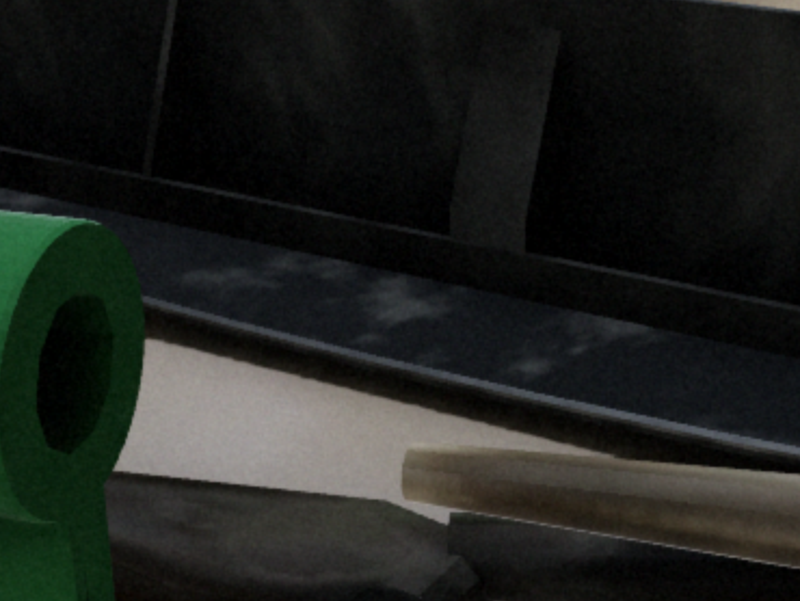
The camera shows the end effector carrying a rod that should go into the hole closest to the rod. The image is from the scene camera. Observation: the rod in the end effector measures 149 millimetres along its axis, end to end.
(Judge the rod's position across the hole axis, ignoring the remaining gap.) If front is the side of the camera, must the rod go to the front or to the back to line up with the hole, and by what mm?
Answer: To the front, 2 mm.

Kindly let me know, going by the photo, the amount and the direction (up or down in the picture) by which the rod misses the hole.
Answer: Down, 4 mm

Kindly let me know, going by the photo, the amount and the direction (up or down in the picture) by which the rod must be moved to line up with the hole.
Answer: Up, 4 mm

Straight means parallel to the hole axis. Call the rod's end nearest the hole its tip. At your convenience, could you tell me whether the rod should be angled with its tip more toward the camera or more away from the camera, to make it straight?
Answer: Toward
